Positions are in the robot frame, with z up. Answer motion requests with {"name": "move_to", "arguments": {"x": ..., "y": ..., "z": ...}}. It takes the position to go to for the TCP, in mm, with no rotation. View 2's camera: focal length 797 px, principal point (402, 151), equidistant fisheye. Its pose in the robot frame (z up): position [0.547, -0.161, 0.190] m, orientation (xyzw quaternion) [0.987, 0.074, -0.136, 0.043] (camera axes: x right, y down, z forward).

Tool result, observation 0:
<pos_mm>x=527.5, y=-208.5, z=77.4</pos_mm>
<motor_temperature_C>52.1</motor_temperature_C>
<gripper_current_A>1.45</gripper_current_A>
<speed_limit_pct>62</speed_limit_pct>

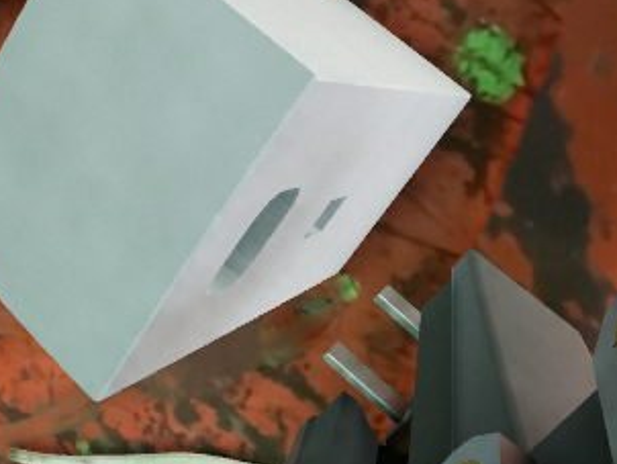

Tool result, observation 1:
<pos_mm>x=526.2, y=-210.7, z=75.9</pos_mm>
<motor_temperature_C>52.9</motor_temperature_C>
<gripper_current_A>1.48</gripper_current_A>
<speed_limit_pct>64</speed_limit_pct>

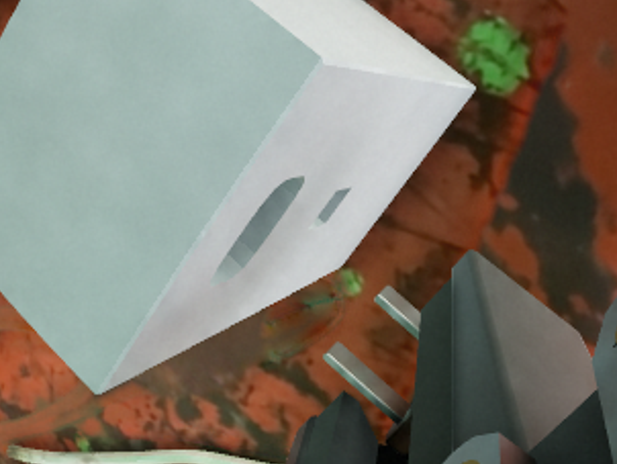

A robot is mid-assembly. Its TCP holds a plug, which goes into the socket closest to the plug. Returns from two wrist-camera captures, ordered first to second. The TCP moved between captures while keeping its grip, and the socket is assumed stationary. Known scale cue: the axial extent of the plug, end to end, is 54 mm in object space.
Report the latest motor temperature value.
52.9 C

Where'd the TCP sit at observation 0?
x=527.5, y=-208.5, z=77.4

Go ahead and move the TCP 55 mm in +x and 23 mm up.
{"name": "move_to", "arguments": {"x": 581.2, "y": -210.7, "z": 98.9}}
